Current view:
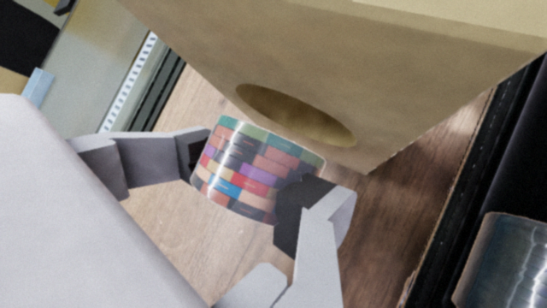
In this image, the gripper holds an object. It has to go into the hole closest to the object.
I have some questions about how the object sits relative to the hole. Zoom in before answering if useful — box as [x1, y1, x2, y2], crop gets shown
[180, 0, 460, 280]
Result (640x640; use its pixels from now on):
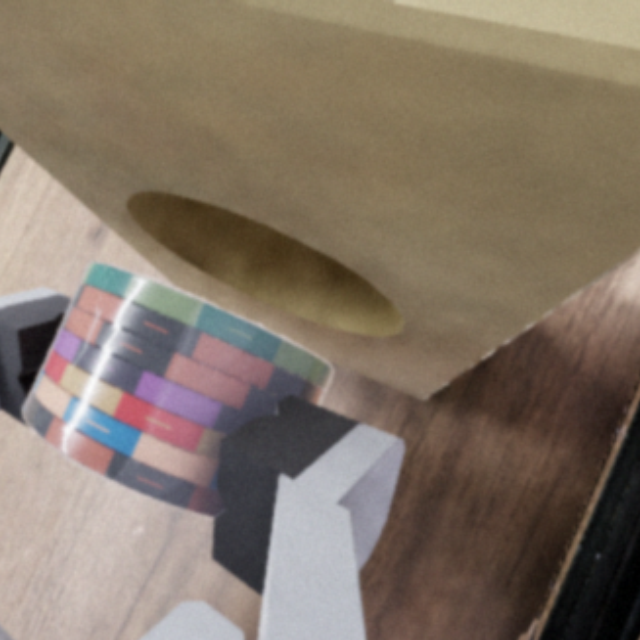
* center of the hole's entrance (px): [261, 272]
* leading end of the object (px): [213, 314]
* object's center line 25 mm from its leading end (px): [149, 460]
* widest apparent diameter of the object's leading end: 268 px
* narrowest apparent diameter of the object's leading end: 23 px
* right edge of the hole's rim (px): [394, 335]
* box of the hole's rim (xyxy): [126, 191, 404, 336]
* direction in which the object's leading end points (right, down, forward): [0.40, -0.92, 0.01]
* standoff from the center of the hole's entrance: 7.6 mm
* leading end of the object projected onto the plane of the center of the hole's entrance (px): [234, 270]
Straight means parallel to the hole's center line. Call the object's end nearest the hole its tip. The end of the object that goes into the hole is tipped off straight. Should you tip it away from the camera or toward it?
away
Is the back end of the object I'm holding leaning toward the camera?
No.
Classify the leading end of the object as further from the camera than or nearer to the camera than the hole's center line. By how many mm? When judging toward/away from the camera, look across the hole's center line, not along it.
further, 6.8 mm
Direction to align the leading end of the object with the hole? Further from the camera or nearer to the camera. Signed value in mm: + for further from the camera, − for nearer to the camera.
-6.8
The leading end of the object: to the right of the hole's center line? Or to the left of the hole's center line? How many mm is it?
left, 3.8 mm
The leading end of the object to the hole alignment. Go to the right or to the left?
right
